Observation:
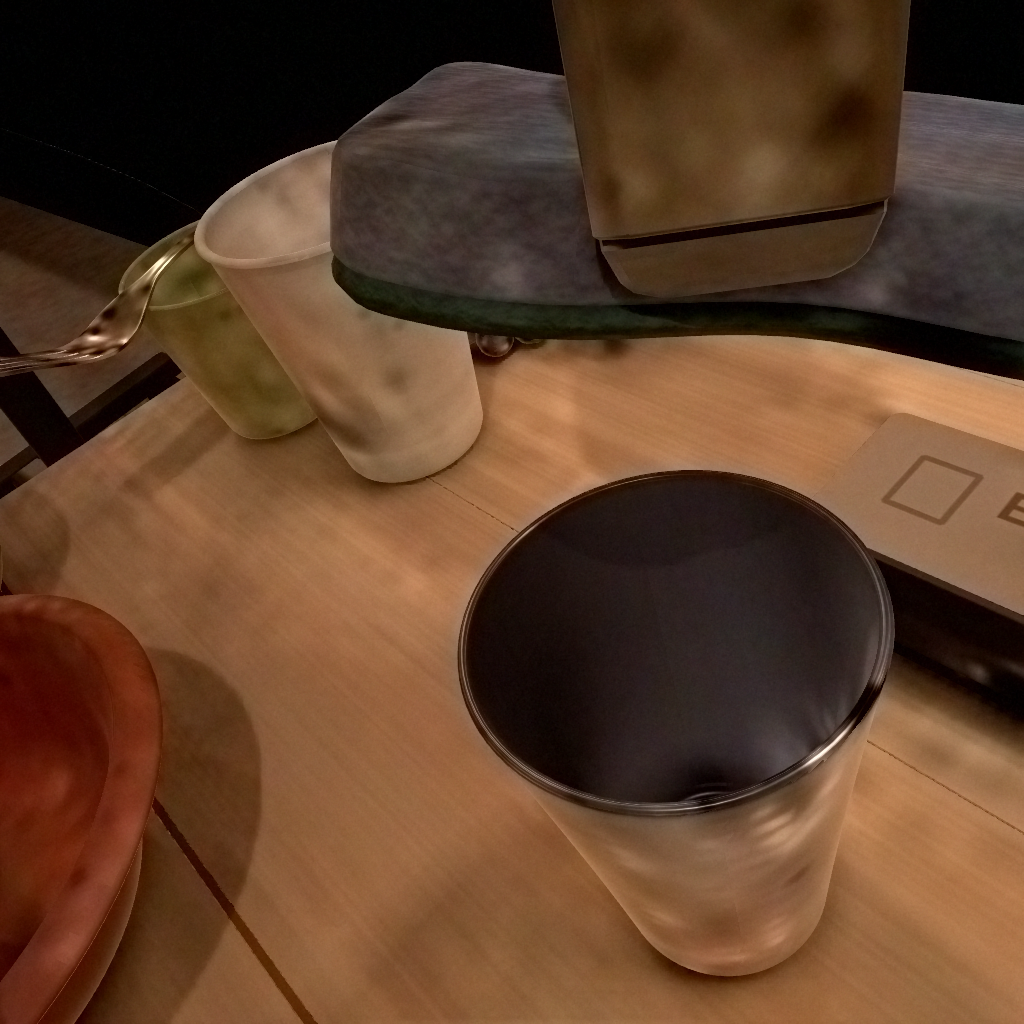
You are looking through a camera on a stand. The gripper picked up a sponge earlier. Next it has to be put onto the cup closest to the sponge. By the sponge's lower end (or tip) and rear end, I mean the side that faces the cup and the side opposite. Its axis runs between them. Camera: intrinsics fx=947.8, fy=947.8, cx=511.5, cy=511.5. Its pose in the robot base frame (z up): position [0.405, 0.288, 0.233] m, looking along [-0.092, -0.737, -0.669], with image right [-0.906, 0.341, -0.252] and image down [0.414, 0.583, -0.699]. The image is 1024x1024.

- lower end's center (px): (730, 263)
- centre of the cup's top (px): (662, 614)
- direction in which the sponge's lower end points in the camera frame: [-0.04, 0.82, 0.57]
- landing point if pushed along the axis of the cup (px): (755, 489)

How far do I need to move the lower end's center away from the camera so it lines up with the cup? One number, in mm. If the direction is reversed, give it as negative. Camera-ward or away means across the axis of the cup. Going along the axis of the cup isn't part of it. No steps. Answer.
-27.2

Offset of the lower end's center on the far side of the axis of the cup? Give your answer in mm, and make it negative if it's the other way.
27.2

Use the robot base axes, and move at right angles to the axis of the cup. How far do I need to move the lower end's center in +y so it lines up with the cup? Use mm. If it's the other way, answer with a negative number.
17.4

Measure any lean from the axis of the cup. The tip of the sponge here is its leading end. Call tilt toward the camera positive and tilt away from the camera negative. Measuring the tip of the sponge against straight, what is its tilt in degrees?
+10°

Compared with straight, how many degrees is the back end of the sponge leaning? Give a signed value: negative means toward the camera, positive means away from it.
+10°

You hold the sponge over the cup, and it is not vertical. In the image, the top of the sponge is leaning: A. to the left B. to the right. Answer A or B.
B

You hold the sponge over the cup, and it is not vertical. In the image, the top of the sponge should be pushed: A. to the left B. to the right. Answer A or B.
A

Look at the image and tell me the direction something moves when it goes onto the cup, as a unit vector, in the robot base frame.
[0.00, 0.00, -1.00]

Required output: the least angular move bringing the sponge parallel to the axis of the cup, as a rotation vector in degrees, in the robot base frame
[-3, 19, 0]

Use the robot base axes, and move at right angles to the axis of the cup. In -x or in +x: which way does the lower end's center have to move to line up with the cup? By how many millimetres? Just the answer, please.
+x, 29.0 mm
